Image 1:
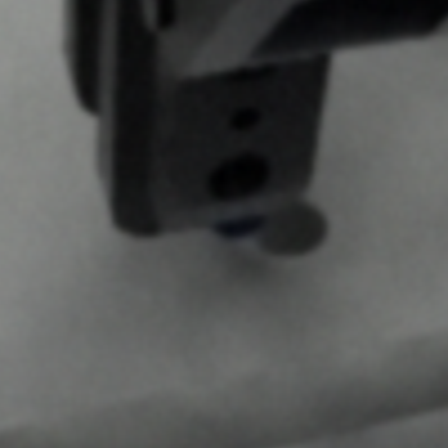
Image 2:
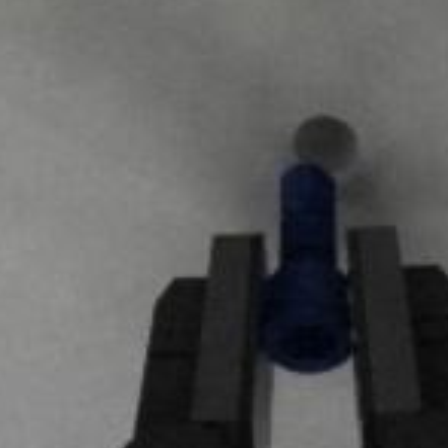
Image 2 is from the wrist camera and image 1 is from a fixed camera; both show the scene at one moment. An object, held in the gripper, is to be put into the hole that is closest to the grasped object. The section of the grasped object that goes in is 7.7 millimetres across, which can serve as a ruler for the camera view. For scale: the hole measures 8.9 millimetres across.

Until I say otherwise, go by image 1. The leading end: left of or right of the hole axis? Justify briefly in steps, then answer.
Leading end at (239, 213), hole at (289, 226)
Gap along the axis ≈ 1.3 mm
Pushed straight in, it lands at (240, 222)
Its miss has a component of 48.8 px left
Scale that way ≈ 8.47 px/mm
Offset = 48.8 / 8.47 = 5.8 mm
Answer: left
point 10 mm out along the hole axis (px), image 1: (288, 161)
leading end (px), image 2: (307, 182)
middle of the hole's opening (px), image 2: (325, 145)
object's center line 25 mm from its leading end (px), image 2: (308, 333)
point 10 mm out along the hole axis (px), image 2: (318, 189)
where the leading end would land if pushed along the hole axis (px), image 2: (308, 176)
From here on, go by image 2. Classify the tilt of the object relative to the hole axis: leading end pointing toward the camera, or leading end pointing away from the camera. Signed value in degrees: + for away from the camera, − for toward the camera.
-9
